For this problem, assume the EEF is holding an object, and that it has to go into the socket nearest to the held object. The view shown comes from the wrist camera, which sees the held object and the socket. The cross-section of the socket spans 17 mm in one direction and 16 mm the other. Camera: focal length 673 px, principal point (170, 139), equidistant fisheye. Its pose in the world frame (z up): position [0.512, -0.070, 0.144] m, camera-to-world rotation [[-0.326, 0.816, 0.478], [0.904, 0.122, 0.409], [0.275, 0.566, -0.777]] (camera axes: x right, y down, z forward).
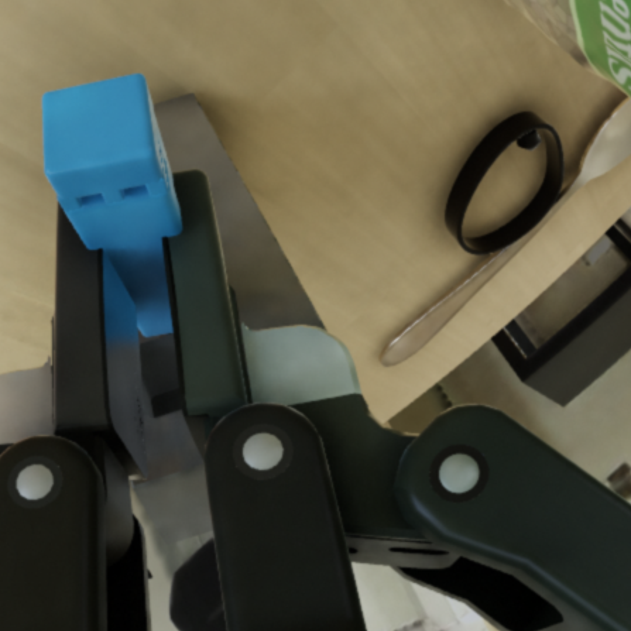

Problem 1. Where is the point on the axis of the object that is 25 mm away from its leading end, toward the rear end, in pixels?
(151, 253)

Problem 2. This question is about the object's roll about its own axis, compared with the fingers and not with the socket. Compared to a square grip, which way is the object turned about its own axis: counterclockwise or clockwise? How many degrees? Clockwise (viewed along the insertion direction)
counterclockwise, 1°

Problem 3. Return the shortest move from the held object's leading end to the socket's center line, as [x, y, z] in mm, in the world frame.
[1.1, -2.0, 11.6]

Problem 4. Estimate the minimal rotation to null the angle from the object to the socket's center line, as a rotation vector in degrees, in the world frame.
[9, -16, -4]

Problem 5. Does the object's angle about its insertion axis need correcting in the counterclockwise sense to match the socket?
Yes.

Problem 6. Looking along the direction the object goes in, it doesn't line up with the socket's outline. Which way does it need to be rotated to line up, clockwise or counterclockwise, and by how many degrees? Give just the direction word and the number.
counterclockwise 10

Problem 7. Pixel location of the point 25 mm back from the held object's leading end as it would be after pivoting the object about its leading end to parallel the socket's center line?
(148, 210)

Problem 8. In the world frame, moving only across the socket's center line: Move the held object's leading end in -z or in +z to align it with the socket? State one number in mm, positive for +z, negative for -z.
11.6

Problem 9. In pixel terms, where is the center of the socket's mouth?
(182, 368)

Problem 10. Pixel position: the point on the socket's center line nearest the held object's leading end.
(180, 358)

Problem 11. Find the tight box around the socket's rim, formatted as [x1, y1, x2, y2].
[126, 319, 243, 420]

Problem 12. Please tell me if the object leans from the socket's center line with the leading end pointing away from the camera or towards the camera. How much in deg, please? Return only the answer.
away, 19°

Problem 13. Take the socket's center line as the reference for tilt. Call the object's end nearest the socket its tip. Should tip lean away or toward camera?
toward

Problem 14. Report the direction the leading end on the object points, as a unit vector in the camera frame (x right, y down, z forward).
[0.14, 0.53, 0.84]

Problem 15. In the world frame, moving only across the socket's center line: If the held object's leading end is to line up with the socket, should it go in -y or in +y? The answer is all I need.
-y

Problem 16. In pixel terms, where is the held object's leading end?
(173, 305)

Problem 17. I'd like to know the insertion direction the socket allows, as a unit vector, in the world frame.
[0.87, 0.49, 0.00]

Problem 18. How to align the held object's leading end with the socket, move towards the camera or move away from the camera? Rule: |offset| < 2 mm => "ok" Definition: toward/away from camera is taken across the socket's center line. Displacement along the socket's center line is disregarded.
towards

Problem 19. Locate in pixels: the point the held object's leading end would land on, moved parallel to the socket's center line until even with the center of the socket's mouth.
(176, 315)

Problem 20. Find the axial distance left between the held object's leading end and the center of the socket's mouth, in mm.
3.3 mm
